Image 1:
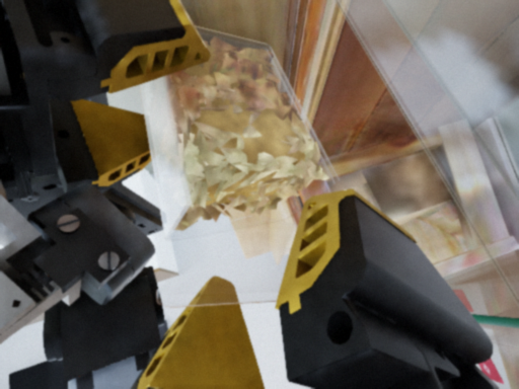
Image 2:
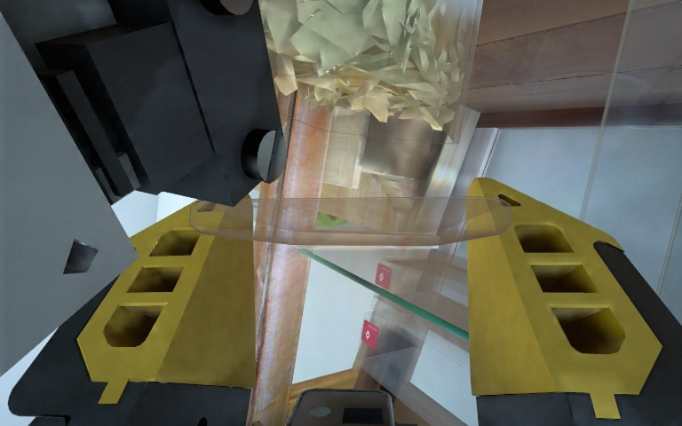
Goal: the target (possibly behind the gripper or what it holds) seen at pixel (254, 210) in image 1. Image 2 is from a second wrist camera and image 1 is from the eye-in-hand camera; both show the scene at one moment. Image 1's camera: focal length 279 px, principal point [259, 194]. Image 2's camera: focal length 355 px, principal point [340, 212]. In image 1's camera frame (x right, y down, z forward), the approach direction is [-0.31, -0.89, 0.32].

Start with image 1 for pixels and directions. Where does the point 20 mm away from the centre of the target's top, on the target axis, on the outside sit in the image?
[265, 243]

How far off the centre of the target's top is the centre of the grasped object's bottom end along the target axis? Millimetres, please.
33.2 mm

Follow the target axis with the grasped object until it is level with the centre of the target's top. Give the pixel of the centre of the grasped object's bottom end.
[251, 203]

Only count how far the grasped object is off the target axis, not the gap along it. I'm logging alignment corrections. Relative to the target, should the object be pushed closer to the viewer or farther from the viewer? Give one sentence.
It should be pushed farther from the viewer.

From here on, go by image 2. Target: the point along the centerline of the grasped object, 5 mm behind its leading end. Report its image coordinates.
[356, 237]

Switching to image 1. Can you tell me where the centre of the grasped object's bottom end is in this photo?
[272, 265]

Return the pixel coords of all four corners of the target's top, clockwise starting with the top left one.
[192, 192], [347, 178], [286, 220], [161, 243]

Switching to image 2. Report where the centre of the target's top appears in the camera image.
[348, 117]

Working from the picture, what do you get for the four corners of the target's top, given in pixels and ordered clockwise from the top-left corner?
[162, 68], [412, 77], [462, 147], [325, 132]

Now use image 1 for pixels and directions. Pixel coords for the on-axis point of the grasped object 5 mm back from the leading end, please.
[275, 274]

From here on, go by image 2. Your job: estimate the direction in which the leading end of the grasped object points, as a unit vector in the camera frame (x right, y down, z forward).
[0.01, -0.99, 0.12]

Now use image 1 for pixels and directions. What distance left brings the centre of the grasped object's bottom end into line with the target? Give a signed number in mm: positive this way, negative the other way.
-0.2

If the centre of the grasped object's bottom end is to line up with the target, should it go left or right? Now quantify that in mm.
Right, 0.2 mm

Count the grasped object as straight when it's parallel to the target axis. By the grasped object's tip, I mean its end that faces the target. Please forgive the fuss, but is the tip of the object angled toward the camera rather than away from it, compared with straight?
No

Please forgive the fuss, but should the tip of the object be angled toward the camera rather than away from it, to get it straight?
Yes

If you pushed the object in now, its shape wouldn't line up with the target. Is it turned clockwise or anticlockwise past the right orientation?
It's turned clockwise past it.

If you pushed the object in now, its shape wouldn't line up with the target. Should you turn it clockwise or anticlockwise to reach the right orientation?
Turn it anticlockwise.

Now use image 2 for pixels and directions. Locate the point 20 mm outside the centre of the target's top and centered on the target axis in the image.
[339, 175]

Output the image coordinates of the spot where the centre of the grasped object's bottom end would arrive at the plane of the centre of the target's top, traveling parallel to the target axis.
[374, 114]

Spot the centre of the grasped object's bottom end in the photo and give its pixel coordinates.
[356, 221]
